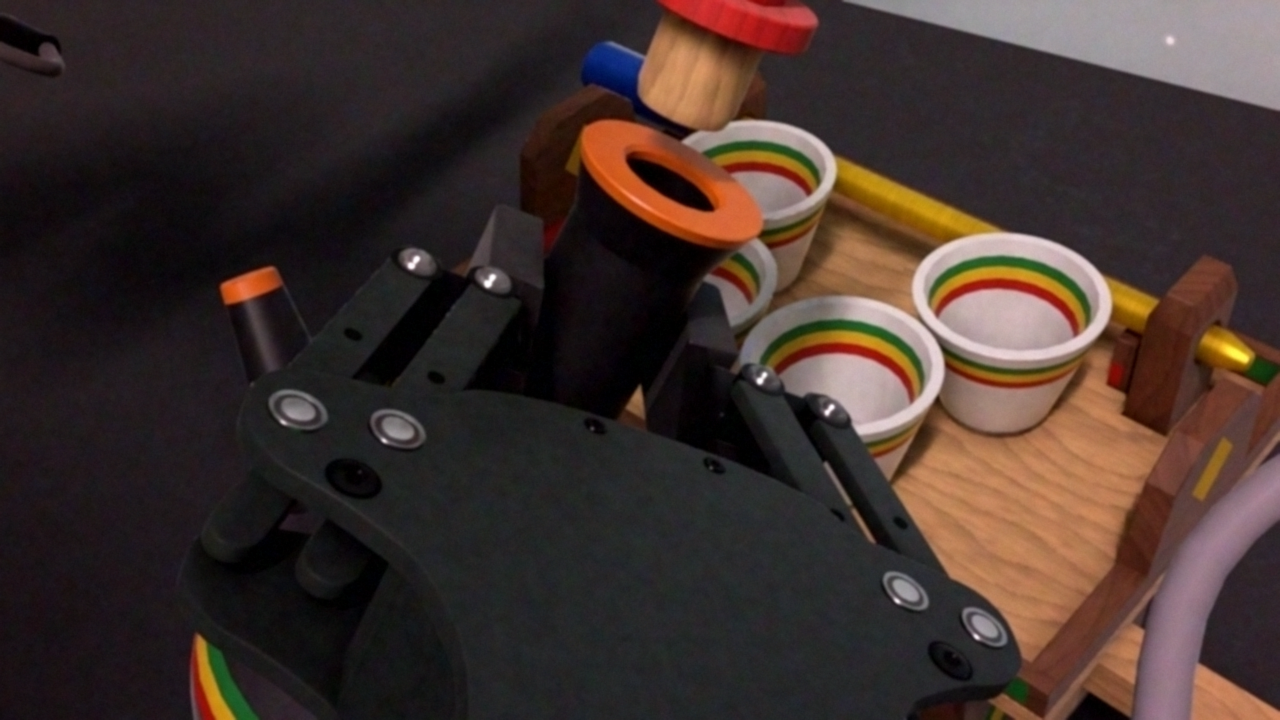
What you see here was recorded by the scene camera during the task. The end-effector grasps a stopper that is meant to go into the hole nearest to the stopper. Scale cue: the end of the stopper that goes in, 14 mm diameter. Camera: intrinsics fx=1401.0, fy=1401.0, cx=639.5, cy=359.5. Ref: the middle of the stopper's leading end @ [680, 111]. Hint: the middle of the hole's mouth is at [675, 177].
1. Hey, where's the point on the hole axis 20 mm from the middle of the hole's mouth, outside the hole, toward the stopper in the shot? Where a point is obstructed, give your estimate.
[746, 51]
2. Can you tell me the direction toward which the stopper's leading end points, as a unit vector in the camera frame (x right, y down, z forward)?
[-0.36, 0.82, 0.44]
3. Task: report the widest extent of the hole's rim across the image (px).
108 px
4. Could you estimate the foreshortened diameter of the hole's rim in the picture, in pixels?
39 px
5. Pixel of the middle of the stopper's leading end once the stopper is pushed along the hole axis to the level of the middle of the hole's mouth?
[652, 162]
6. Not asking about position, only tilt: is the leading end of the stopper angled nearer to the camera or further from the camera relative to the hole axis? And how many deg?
nearer, 2 deg
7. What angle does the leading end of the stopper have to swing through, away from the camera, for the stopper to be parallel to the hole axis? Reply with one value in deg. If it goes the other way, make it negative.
2
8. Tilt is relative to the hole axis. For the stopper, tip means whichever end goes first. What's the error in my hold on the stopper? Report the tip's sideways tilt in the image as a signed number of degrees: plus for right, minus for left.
6°
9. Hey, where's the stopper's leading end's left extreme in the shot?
[635, 91]
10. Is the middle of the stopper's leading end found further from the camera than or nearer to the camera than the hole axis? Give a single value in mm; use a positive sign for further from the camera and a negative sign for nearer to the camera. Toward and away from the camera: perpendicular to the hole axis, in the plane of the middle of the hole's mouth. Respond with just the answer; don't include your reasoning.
0.8
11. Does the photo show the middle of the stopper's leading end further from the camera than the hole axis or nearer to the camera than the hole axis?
further
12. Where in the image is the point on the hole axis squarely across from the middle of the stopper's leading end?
[703, 126]
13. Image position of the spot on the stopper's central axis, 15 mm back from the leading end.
[724, 6]
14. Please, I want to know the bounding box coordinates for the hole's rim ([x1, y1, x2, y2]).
[626, 146, 722, 209]
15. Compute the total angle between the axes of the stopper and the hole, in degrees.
7 deg
